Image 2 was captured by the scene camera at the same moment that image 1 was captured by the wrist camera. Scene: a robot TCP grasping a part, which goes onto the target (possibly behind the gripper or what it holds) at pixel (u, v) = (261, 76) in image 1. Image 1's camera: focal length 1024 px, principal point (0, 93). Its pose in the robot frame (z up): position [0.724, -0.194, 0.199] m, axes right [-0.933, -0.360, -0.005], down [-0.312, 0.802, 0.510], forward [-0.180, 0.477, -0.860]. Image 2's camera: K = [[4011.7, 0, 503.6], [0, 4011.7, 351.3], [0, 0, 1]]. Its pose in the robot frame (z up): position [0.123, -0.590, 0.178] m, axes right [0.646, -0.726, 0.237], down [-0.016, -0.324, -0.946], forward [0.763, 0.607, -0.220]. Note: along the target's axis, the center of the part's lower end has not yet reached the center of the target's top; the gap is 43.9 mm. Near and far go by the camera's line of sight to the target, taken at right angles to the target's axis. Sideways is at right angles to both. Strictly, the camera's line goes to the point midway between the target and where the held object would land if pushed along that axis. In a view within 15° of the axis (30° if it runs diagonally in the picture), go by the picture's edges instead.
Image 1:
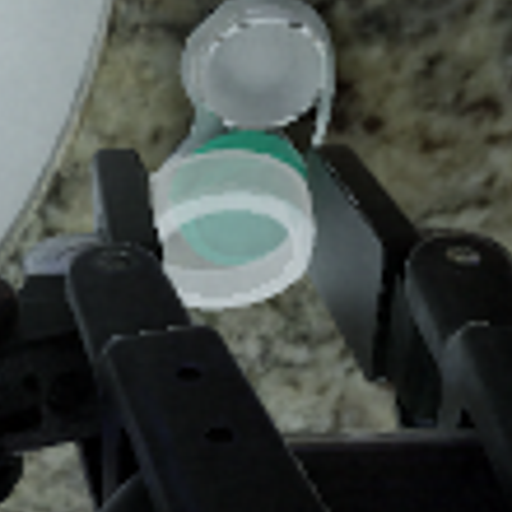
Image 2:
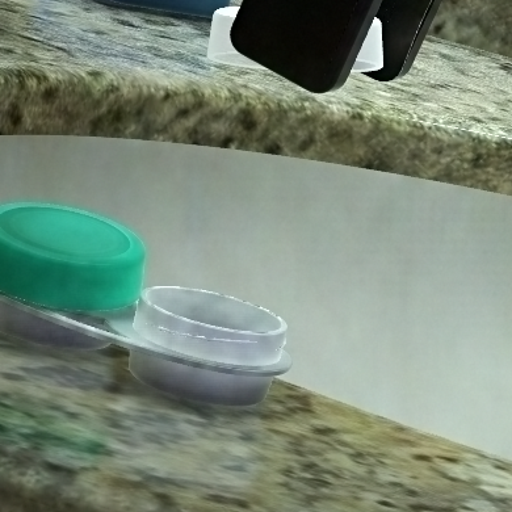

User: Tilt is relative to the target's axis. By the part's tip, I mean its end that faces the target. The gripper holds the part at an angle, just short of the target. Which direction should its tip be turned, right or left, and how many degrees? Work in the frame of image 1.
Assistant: Left, 4 degrees

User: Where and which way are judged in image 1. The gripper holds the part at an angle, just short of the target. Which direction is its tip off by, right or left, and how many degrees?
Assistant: Right, 4 degrees
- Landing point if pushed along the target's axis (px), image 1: (179, 85)
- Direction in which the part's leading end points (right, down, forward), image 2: [-0.06, 0.98, 0.17]
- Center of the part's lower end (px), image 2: (295, 62)
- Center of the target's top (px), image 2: (214, 309)
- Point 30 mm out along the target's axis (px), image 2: (251, 148)
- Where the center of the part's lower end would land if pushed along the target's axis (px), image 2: (240, 294)
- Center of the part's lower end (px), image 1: (216, 215)
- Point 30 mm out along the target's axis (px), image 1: (297, 158)
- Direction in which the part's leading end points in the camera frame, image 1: [0.00, -0.66, 0.75]

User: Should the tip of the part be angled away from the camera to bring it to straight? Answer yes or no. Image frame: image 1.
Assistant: yes

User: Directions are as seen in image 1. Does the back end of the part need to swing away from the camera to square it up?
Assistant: No
